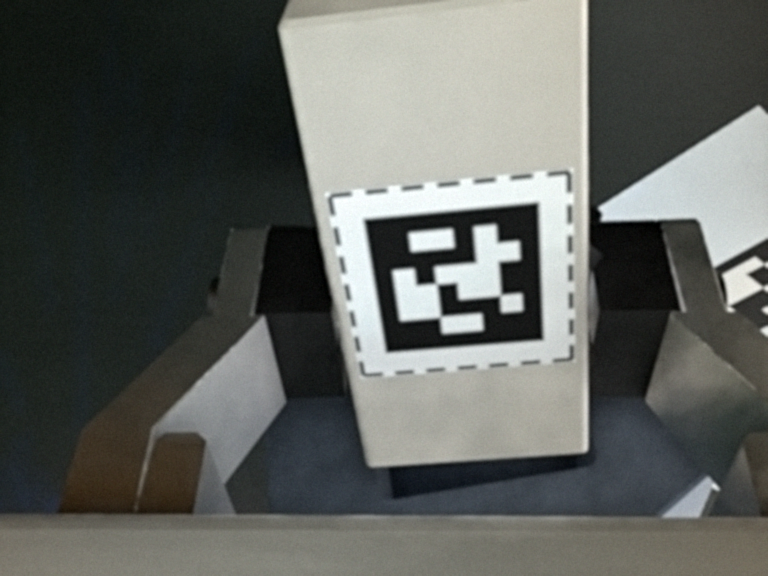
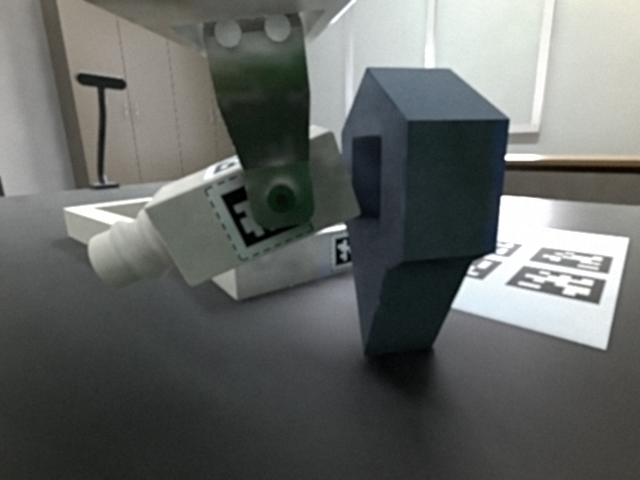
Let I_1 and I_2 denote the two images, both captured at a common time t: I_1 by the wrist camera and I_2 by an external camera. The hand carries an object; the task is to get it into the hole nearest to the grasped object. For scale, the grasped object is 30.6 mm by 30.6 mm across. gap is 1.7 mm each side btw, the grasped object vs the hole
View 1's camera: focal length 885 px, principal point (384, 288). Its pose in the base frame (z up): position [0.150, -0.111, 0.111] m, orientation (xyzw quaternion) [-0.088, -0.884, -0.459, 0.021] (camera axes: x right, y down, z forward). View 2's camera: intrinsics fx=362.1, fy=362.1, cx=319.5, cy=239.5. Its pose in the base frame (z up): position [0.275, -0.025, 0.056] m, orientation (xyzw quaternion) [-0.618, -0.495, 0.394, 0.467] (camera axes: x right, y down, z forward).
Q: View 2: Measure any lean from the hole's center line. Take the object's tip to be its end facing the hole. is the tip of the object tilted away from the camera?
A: no
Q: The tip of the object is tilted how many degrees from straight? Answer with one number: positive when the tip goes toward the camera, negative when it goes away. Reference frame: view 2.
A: +4°
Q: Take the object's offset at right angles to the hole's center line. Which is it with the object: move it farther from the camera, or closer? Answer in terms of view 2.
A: Move it farther from the camera, 1 mm.
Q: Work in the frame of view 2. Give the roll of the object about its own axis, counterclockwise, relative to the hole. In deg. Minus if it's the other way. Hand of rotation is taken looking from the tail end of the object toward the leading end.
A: -6
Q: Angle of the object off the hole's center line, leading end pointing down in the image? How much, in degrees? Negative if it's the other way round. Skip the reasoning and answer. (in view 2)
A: -20
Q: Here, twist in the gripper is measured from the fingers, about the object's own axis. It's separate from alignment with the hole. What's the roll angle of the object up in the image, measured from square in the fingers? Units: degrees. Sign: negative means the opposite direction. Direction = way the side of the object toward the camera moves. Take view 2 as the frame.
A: +1
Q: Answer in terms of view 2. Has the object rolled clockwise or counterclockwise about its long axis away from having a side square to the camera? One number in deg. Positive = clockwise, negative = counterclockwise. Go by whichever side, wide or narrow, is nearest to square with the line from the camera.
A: +14
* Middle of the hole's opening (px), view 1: (470, 386)
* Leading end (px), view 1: (471, 389)
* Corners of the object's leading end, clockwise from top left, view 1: (376, 335), (559, 320), (588, 455), (366, 470)
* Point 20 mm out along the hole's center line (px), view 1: (462, 320)
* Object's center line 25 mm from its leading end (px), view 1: (457, 249)
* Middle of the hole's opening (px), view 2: (364, 182)
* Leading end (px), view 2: (336, 166)
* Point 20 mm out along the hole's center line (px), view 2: (311, 185)
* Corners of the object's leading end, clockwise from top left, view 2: (314, 124), (332, 129), (361, 215), (339, 194)
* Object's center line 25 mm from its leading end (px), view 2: (273, 193)
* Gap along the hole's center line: 11 mm
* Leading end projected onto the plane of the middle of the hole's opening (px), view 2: (365, 165)
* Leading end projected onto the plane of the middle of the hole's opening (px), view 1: (474, 420)
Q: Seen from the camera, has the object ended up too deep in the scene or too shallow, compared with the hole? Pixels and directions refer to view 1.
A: Too shallow
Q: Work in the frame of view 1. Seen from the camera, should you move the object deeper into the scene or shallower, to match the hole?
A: Deeper
